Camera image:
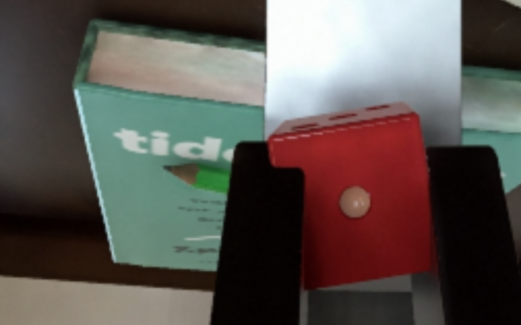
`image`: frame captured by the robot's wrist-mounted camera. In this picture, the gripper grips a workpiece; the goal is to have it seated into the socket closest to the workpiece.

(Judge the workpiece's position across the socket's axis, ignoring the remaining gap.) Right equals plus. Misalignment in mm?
-0.9 mm

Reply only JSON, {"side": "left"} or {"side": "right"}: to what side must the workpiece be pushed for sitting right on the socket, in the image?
{"side": "right"}

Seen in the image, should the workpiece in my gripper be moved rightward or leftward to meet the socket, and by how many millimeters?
Rightward, 0.9 mm

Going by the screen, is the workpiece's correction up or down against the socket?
The correction is down on the screen.

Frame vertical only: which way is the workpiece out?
Toward the top

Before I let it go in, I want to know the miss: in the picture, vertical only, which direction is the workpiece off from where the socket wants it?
Up

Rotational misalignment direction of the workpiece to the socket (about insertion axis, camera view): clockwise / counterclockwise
counterclockwise

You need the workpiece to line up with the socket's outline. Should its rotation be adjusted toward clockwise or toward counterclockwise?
It should be adjusted toward clockwise.

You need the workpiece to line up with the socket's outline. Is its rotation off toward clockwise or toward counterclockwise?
It's off toward counterclockwise.

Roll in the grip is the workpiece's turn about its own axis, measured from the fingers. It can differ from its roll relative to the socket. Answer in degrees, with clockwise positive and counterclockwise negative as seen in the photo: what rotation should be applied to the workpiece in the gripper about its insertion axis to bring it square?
+9°
